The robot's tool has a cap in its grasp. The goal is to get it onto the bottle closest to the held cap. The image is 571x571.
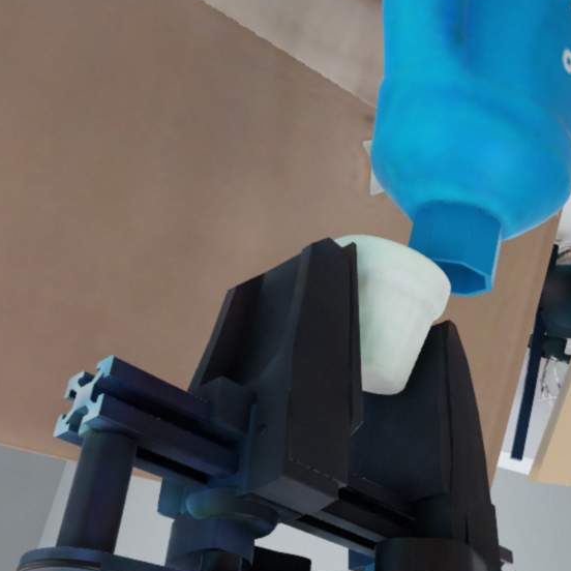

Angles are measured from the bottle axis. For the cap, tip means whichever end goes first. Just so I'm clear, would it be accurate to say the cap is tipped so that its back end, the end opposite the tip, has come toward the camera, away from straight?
Yes

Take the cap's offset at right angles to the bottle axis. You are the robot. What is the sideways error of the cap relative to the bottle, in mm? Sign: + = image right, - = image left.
-12 mm

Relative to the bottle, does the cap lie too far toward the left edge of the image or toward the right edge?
It lies too far toward the left edge.

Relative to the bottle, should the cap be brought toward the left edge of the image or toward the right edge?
It should be brought toward the right edge.

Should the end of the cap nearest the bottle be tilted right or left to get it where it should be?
left

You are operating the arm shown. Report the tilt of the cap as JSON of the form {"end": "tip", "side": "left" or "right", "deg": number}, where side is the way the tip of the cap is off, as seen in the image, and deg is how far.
{"end": "tip", "side": "right", "deg": 6}

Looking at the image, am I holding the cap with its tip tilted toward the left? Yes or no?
No

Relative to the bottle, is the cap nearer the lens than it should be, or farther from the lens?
Nearer
